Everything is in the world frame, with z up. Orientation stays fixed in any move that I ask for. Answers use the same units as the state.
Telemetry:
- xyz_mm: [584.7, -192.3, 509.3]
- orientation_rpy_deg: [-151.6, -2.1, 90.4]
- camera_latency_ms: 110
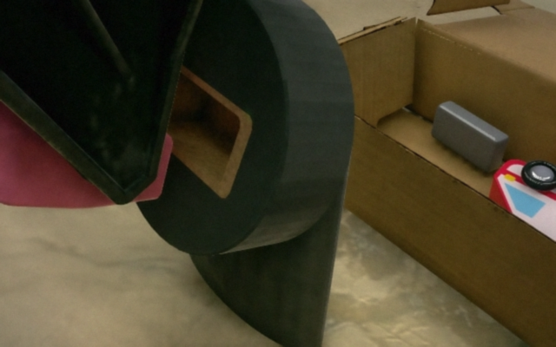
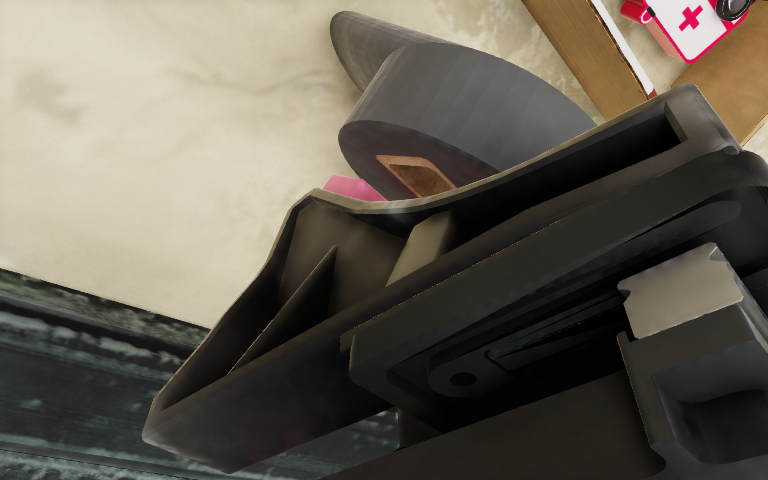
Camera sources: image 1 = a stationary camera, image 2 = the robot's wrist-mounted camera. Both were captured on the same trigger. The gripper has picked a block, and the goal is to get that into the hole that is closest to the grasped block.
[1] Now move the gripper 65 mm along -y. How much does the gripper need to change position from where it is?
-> [0.0, -65.0, 0.0]
